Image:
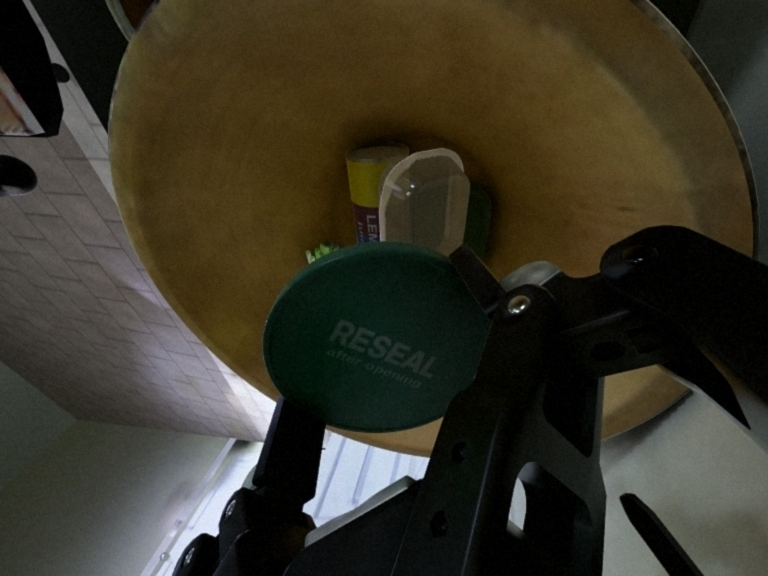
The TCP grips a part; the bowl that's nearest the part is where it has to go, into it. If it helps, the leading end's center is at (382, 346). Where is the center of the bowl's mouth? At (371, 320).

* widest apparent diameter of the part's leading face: 225 px
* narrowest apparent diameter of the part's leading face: 177 px
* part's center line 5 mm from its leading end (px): (383, 354)
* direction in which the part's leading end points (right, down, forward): [-0.06, -0.49, 0.87]
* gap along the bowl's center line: 43 mm
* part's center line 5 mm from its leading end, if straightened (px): (378, 356)
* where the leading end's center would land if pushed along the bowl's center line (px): (405, 281)

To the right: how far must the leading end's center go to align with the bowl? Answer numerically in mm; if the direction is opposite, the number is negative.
-9

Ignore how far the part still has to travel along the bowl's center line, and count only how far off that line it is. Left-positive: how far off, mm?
-9 mm

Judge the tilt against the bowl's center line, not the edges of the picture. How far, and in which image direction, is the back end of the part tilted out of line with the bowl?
15.1° to the right

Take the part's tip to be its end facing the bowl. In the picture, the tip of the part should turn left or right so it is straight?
right

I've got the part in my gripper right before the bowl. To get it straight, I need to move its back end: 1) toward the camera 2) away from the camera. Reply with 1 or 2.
2

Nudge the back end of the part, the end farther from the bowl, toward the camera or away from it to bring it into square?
Away from it

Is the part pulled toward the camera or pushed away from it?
pulled

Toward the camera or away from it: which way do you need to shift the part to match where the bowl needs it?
Away
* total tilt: 21.0°
